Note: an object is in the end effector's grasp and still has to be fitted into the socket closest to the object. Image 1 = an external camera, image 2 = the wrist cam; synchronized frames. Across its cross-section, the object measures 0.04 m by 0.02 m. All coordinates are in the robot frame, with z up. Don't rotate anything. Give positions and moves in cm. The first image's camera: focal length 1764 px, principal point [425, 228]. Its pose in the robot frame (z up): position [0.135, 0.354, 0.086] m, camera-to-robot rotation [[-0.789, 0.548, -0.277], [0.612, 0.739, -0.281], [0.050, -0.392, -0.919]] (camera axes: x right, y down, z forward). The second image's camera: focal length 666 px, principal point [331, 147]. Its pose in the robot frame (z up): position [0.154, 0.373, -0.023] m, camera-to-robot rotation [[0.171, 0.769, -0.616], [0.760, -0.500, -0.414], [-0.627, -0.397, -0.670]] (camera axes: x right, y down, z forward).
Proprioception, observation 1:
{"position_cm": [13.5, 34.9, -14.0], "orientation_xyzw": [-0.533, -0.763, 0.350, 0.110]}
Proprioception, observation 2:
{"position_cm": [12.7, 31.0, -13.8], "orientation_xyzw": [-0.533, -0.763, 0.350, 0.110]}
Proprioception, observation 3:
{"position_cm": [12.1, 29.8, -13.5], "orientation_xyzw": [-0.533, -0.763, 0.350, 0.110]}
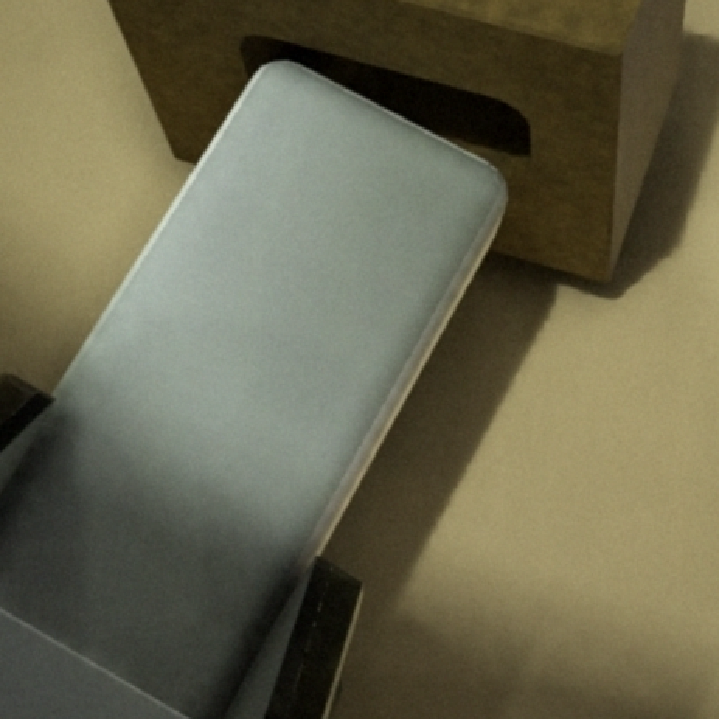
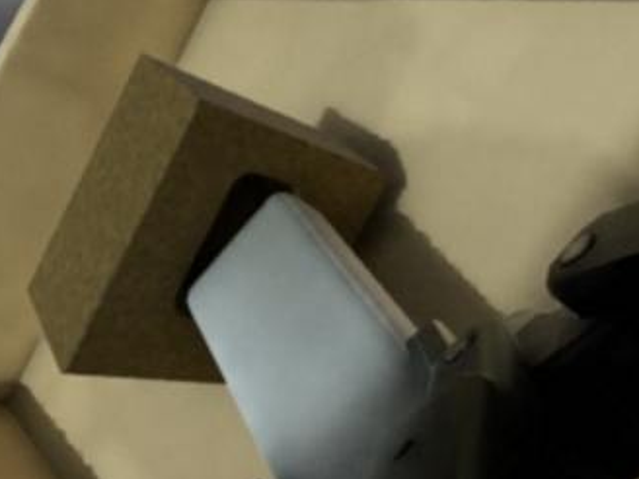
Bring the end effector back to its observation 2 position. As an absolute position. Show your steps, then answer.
Now at [12.1, 29.8, -13.5]
Move by [0.6, 1.2, -0.3]
x: 12.1 + 0.6 = 12.7
y: 29.8 + 1.2 = 31.0
z: -13.5 - 0.3 = -13.8
Final answer: [12.7, 31.0, -13.8]

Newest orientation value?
[-0.533, -0.763, 0.350, 0.110]

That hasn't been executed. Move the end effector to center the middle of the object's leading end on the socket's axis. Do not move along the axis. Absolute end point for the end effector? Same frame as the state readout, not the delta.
[12.2, 29.7, -13.4]
